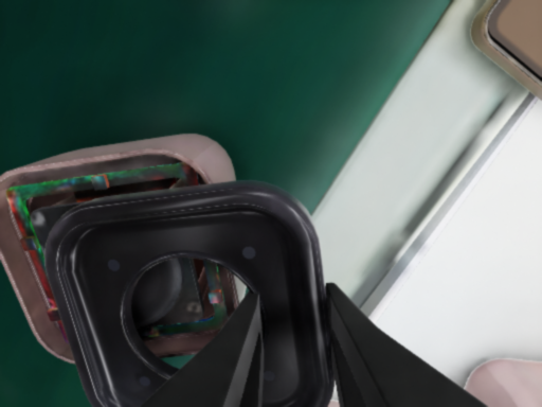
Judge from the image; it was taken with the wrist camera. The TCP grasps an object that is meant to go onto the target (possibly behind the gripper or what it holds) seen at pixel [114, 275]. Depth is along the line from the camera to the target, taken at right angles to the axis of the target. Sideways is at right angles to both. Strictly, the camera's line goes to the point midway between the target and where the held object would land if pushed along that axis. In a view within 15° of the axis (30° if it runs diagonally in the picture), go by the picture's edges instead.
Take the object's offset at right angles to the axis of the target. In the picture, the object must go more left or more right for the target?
More left
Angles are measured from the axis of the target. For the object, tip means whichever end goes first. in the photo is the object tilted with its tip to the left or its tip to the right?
right
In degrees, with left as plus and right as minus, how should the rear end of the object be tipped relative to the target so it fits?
-6°
